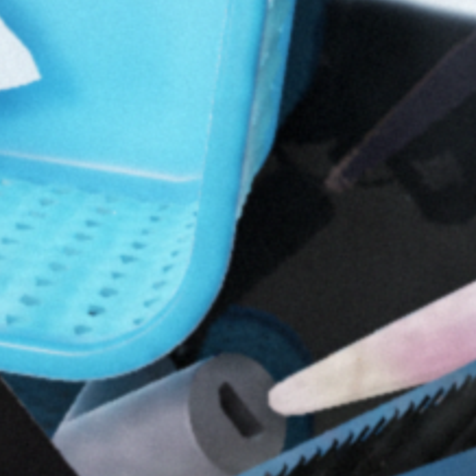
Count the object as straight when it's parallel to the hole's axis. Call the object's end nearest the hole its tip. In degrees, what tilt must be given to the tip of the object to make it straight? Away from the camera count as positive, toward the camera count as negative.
-1.8°
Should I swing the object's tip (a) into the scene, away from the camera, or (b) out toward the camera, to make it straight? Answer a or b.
b
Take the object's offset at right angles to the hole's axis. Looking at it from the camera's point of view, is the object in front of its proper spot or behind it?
behind
